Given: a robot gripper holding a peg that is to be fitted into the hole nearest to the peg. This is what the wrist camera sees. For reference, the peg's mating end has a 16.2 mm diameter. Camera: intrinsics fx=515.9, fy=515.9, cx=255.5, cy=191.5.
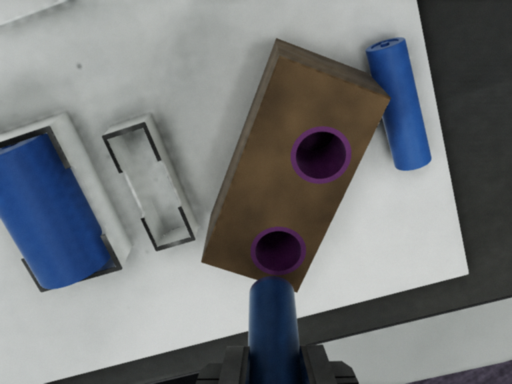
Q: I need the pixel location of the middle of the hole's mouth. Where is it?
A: [278, 251]
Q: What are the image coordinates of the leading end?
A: [271, 293]
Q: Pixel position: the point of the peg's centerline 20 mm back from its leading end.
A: [273, 333]
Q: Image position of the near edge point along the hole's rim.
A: [277, 231]
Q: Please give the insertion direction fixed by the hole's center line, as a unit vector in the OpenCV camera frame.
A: [0.01, -0.41, 0.91]
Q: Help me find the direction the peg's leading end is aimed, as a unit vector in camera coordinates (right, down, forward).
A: [0.00, -0.47, 0.88]
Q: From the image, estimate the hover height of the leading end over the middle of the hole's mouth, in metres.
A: 0.0117
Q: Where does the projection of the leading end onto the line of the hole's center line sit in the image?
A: [279, 268]
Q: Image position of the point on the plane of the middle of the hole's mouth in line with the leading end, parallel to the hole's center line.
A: [271, 274]
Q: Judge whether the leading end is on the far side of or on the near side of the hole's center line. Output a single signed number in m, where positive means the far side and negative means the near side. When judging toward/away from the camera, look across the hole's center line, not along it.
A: 0.0101
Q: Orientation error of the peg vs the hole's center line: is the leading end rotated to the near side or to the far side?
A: near side
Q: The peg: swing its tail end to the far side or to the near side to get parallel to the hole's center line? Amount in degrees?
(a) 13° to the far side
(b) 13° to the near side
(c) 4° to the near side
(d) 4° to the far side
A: c
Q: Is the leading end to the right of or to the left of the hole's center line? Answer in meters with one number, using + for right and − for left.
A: -0.0029
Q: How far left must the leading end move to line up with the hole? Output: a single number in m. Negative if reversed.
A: -0.0029
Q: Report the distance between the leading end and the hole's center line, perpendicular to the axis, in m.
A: 0.0105
